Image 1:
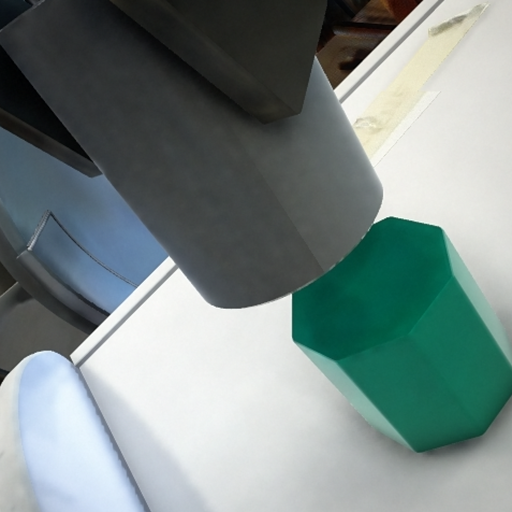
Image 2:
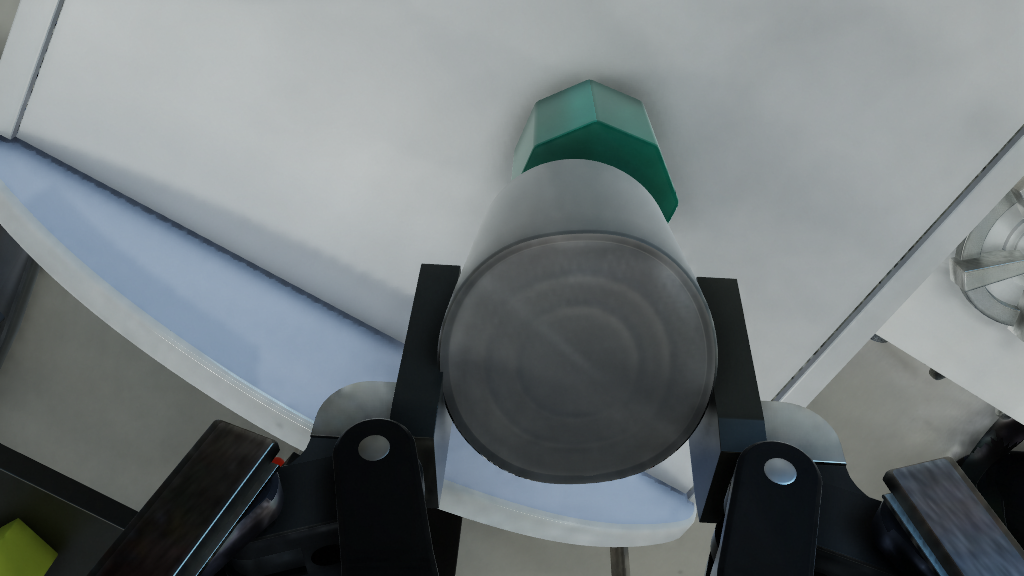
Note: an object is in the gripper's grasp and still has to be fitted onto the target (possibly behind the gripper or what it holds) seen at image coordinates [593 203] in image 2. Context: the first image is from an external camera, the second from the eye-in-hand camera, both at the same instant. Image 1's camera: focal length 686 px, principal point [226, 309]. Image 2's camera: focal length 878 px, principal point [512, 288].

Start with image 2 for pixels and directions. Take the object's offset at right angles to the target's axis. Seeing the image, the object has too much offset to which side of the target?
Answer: The left
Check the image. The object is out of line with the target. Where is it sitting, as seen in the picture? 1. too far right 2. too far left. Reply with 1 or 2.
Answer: 2
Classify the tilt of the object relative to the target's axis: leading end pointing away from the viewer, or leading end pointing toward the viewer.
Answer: away
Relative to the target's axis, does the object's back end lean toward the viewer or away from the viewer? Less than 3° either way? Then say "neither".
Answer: toward
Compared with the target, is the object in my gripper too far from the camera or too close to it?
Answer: It's too far from the camera.
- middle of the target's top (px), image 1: [363, 283]
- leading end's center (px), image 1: [288, 238]
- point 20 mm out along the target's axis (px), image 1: [317, 222]
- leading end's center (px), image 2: [573, 254]
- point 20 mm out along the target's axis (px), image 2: [598, 236]
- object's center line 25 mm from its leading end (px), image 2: [574, 290]
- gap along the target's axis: 20.6 mm
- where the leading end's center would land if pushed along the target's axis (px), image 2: [570, 218]
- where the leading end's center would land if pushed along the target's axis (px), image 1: [337, 299]
